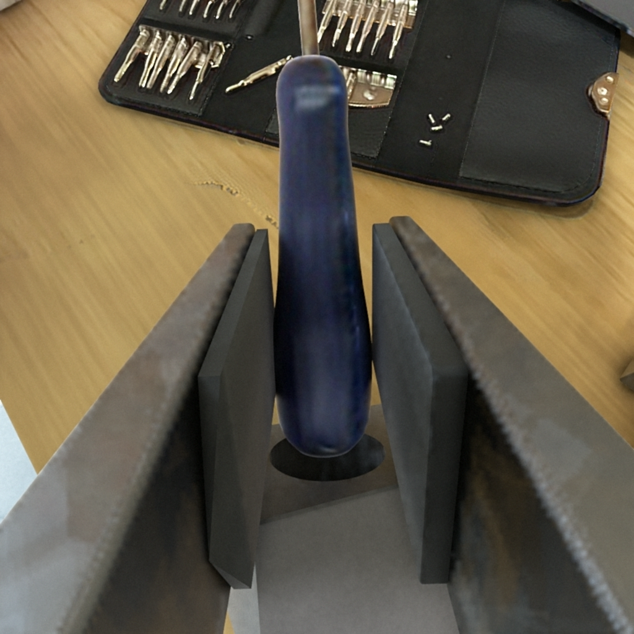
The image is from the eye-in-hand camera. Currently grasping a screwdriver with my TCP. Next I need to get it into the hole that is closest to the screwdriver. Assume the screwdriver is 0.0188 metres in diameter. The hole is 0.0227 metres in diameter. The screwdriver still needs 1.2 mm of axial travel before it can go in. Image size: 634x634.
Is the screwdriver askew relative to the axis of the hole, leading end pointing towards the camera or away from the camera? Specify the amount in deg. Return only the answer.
4° towards
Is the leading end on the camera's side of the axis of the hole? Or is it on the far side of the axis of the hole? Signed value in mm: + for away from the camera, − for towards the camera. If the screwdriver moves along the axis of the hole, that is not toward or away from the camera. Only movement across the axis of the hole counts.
-1.8
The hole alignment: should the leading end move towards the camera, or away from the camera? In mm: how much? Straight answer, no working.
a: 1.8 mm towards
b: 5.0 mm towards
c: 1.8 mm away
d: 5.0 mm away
c
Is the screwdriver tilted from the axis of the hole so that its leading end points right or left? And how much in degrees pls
1° right
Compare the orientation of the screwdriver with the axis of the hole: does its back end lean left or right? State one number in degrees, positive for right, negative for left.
-1
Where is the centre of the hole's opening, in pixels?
(327, 451)
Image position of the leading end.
(325, 450)
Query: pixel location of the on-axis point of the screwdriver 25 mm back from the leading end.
(318, 321)
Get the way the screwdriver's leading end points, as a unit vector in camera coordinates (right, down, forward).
[0.06, 0.99, 0.11]
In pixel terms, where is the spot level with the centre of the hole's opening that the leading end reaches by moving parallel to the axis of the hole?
(326, 456)
